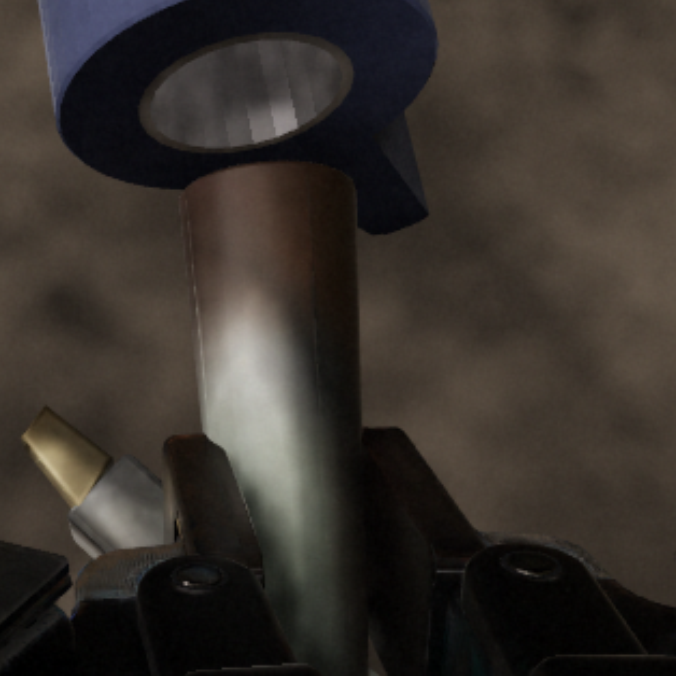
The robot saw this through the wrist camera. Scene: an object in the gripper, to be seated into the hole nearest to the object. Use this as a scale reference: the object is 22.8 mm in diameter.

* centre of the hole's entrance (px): (245, 97)
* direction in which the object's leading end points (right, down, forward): [-0.03, -0.97, 0.23]
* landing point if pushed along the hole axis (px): (247, 103)
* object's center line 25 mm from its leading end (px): (278, 381)
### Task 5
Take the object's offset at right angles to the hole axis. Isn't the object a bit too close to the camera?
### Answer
No
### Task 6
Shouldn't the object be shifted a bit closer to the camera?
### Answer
Yes
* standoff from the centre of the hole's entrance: 14 mm
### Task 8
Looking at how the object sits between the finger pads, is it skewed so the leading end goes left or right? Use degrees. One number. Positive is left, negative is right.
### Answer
-1
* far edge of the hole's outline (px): (254, 143)
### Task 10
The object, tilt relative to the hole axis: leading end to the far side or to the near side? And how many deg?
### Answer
5 deg to the near side
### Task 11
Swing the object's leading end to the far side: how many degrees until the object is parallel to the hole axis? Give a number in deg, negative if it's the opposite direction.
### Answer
+5
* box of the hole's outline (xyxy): [150, 39, 342, 147]
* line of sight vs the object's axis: 69 deg
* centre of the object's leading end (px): (266, 194)
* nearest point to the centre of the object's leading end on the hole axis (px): (263, 188)
